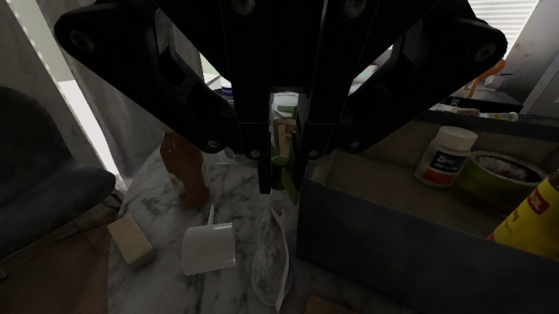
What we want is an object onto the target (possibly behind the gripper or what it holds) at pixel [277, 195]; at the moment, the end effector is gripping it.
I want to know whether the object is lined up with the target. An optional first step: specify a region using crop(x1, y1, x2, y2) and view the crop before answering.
crop(200, 120, 300, 220)
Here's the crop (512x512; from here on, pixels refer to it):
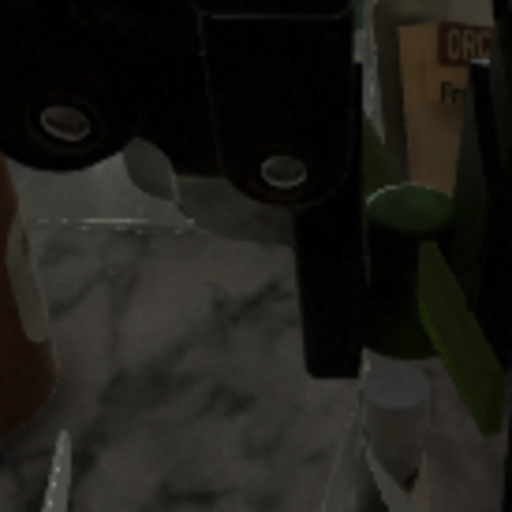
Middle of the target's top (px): (396, 384)
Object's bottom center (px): (408, 327)
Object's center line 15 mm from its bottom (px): (412, 240)
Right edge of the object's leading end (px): (469, 329)
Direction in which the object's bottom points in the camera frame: [-0.03, 0.85, 0.53]
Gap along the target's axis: 11 mm
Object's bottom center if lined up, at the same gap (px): (397, 328)
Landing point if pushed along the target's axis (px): (407, 383)
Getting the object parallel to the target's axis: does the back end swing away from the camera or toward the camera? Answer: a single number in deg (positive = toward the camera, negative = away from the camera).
0
